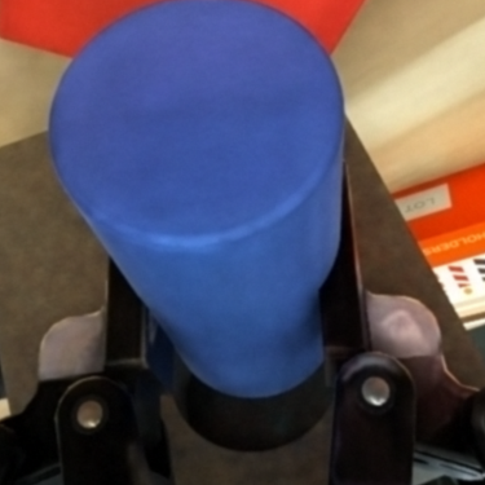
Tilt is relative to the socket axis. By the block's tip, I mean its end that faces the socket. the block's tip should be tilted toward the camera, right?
yes
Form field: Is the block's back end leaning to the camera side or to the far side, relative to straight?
The back end leans 7° to the camera side.
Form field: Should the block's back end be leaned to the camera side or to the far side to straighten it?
The back end should be leaned 7° to the far side.
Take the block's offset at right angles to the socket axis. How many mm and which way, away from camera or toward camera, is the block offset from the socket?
8.4 mm away from the camera.
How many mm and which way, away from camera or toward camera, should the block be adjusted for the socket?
8.4 mm toward the camera.
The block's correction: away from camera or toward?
Toward the camera.
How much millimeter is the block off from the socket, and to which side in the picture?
3.7 mm to the right
